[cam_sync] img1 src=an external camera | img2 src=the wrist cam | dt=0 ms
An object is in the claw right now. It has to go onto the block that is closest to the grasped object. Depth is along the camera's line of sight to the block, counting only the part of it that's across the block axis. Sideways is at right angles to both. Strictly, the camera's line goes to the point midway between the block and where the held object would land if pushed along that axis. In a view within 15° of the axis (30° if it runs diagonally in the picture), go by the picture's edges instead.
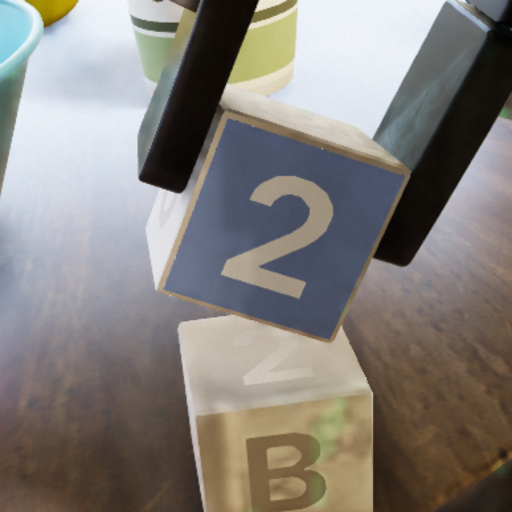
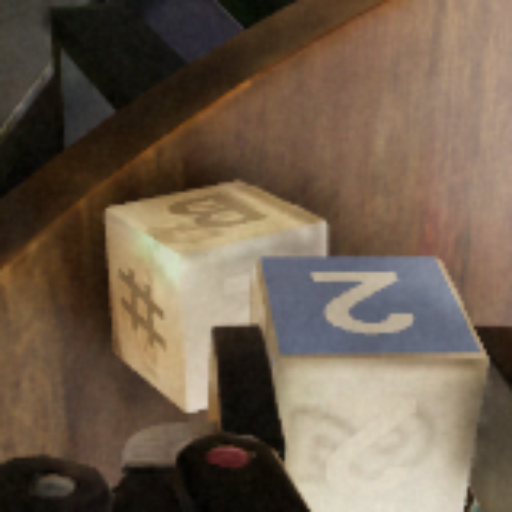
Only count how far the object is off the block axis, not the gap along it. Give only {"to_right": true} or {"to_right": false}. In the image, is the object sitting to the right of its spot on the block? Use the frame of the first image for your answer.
{"to_right": false}
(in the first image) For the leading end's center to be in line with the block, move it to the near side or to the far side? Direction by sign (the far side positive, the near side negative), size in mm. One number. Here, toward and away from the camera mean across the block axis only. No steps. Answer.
+2
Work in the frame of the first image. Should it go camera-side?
No.
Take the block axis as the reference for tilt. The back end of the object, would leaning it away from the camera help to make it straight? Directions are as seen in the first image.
No
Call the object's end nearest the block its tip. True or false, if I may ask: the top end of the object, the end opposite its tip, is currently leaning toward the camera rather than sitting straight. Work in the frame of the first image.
False
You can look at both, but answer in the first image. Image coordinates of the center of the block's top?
(267, 353)
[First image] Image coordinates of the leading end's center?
(231, 285)
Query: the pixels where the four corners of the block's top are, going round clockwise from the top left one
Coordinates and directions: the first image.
(176, 320), (331, 298), (375, 392), (193, 415)
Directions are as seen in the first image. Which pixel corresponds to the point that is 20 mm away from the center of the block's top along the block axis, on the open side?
(260, 254)
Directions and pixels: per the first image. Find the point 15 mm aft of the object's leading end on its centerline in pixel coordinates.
(264, 203)
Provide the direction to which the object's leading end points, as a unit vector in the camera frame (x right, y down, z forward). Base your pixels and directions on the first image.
[-0.31, 0.88, 0.35]
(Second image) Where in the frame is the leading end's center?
(338, 334)
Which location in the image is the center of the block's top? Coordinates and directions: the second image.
(258, 317)
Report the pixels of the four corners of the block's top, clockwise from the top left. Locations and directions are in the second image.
(178, 254), (329, 218), (329, 373), (186, 417)
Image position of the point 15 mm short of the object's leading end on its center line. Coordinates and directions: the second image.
(354, 388)
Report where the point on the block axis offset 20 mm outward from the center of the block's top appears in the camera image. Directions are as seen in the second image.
(327, 360)
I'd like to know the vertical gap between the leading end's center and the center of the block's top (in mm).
16
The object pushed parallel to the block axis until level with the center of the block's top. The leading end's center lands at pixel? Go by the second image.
(285, 303)
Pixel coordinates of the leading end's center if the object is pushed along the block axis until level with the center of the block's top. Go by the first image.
(238, 361)
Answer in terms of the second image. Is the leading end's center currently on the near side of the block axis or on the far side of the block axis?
Far side
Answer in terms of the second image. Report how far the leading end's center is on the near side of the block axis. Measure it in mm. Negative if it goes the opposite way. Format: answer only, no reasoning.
-3
